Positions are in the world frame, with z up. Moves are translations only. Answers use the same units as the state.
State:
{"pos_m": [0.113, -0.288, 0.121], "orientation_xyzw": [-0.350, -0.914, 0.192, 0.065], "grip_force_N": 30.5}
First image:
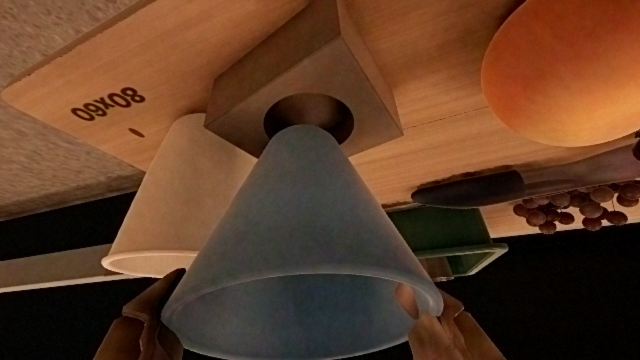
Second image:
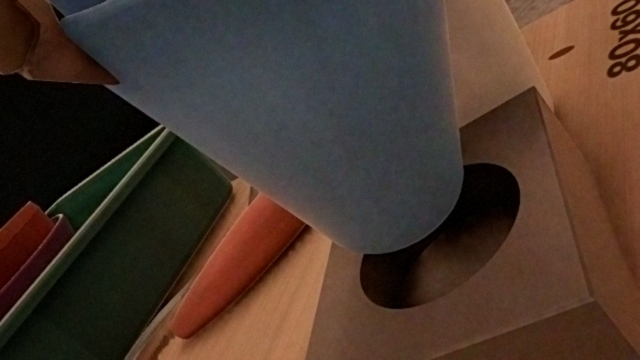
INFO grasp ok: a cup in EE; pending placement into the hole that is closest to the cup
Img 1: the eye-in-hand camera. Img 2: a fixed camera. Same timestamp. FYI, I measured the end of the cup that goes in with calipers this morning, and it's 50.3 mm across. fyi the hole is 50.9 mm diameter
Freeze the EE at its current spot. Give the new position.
[0.113, -0.288, 0.121]

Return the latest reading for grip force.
30.5 N

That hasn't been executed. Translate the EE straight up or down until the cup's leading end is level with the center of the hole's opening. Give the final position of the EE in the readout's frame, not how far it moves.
[0.113, -0.288, 0.111]
